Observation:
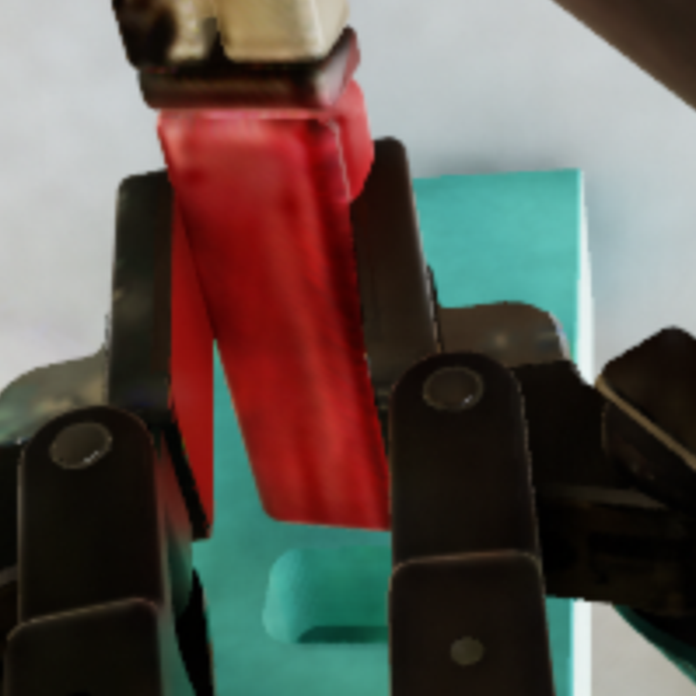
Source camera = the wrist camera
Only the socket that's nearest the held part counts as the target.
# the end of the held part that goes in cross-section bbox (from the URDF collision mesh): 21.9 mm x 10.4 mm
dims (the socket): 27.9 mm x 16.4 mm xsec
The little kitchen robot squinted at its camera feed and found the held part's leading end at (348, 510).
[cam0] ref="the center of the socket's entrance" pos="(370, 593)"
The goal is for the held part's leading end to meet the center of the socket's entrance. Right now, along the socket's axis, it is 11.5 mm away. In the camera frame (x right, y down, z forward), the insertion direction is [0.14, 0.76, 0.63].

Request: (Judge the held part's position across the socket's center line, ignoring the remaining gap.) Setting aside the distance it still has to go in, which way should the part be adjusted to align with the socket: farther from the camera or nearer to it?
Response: Nearer
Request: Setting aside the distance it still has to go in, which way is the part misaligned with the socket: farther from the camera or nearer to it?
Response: Farther
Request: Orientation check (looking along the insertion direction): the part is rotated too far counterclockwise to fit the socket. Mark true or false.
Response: False
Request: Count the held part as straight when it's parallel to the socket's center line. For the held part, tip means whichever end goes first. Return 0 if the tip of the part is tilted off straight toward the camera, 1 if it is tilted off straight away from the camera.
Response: 0
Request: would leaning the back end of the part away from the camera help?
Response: no
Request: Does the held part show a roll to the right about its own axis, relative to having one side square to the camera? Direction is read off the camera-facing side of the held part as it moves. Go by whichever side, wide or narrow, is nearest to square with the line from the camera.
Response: no
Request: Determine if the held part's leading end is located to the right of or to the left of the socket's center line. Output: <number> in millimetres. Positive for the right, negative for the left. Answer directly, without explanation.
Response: -0.3
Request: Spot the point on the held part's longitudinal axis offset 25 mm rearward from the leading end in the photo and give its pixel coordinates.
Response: (311, 354)
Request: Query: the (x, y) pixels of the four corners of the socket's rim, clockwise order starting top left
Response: (276, 548), (480, 544), (472, 642), (256, 644)
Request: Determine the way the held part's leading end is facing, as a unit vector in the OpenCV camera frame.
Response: [0.16, 0.80, 0.58]
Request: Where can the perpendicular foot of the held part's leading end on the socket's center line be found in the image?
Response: (356, 532)
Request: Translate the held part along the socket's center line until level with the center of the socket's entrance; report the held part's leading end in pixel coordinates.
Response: (362, 571)
